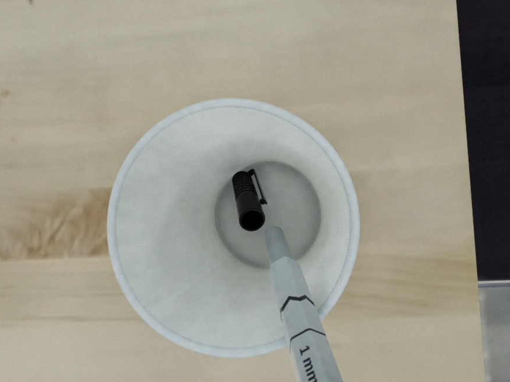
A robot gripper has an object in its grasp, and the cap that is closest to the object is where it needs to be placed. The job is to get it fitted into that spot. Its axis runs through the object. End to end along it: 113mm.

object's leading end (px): (273, 235)
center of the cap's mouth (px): (252, 220)
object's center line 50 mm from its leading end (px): (297, 311)
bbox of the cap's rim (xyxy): [241, 210, 263, 229]
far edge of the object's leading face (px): (276, 244)
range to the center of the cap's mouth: 19.5 cm
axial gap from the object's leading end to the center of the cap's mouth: 20.8 mm
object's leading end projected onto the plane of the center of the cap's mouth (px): (265, 211)
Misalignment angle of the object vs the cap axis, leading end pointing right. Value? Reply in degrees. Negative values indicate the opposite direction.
+1
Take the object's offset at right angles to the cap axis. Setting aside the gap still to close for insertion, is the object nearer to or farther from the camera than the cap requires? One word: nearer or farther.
nearer
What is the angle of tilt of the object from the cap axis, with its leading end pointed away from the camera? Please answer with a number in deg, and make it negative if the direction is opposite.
+4
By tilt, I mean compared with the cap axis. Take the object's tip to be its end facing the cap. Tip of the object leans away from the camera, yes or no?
Yes
